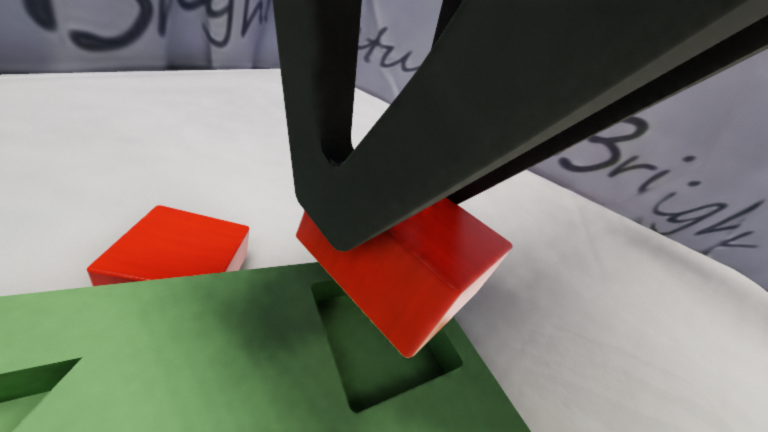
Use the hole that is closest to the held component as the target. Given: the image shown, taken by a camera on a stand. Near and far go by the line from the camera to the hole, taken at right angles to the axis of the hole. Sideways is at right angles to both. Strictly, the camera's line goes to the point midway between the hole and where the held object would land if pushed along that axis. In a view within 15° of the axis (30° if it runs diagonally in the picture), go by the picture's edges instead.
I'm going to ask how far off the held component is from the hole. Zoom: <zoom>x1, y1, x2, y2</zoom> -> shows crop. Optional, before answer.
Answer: <zoom>60, 12, 480, 432</zoom>
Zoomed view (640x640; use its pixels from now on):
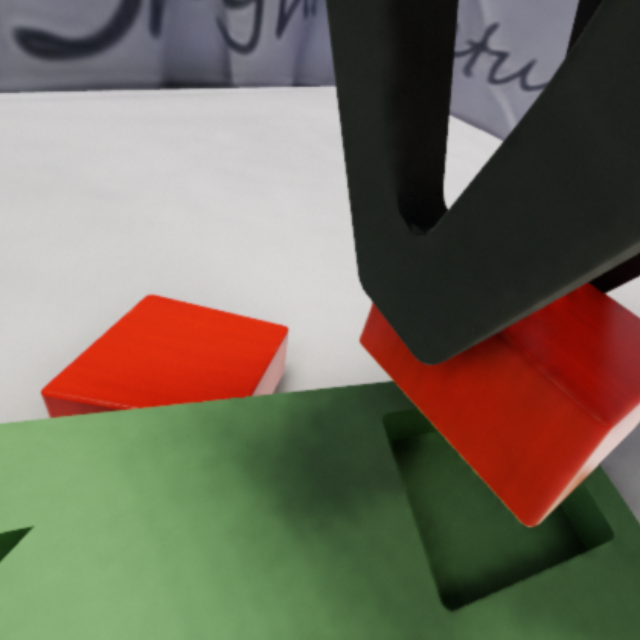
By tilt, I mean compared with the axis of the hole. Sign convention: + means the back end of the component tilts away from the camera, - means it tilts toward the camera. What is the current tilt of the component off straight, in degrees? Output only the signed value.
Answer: +8
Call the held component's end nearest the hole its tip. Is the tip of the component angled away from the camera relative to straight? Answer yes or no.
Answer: no
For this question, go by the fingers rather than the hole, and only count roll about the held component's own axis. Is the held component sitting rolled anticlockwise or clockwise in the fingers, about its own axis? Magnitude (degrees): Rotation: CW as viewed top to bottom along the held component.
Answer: anticlockwise, 1°
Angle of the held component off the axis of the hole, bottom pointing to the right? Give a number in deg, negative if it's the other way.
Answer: -2
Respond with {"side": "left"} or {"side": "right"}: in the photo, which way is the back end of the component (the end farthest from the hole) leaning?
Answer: {"side": "right"}
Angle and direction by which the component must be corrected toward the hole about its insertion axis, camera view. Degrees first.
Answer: 20° clockwise
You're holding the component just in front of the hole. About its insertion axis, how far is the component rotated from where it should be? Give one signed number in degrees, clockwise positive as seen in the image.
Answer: -20°
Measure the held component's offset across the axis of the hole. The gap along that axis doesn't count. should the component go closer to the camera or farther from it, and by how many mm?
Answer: farther from the camera, 5 mm
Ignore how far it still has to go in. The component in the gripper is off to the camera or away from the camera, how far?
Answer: To the camera, 5 mm.
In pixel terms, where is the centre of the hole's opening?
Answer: [496, 474]
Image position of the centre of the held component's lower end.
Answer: [506, 388]
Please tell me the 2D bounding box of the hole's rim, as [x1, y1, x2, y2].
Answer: [379, 392, 617, 614]
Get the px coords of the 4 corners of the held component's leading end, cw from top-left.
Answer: [352, 340], [495, 311], [634, 428], [528, 536]
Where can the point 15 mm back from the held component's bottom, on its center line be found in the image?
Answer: [556, 304]
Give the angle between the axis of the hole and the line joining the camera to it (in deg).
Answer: 39°
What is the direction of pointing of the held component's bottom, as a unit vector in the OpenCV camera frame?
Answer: [-0.41, 0.80, 0.43]
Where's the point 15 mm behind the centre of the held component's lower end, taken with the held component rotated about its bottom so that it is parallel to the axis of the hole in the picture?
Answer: [549, 308]
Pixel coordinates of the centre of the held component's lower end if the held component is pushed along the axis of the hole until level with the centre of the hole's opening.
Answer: [458, 479]
